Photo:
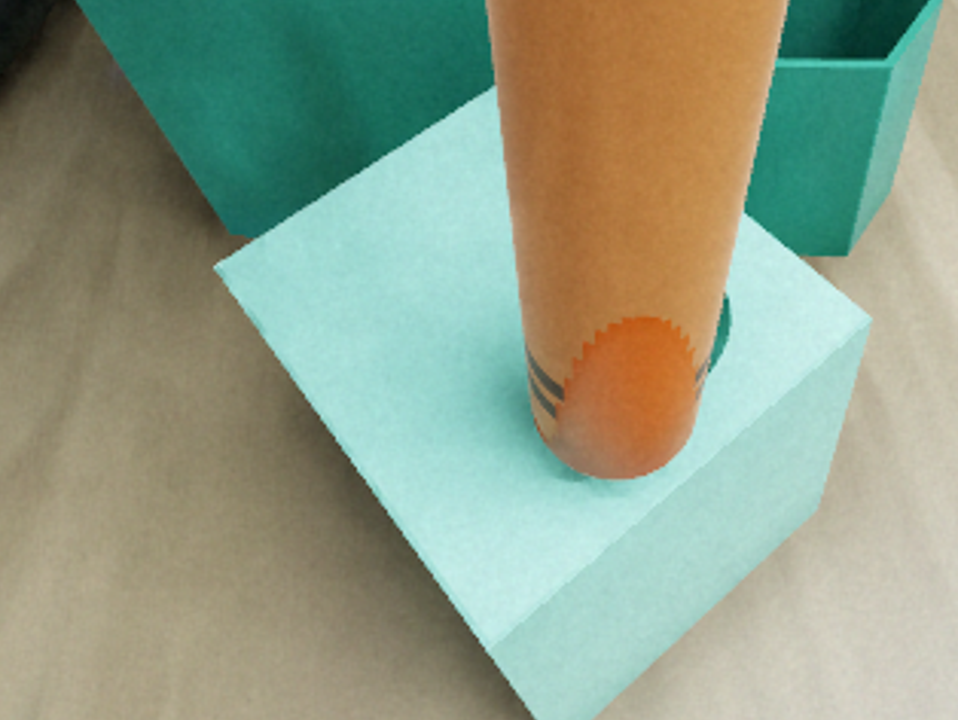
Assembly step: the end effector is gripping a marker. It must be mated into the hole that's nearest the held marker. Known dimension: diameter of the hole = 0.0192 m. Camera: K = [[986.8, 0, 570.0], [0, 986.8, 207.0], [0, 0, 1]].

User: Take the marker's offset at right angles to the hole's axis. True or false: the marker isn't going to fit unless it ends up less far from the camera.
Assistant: False
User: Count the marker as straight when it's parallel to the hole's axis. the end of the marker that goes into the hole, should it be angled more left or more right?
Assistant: right
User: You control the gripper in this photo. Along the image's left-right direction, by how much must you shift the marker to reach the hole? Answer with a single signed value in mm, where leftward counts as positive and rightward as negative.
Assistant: -2 mm
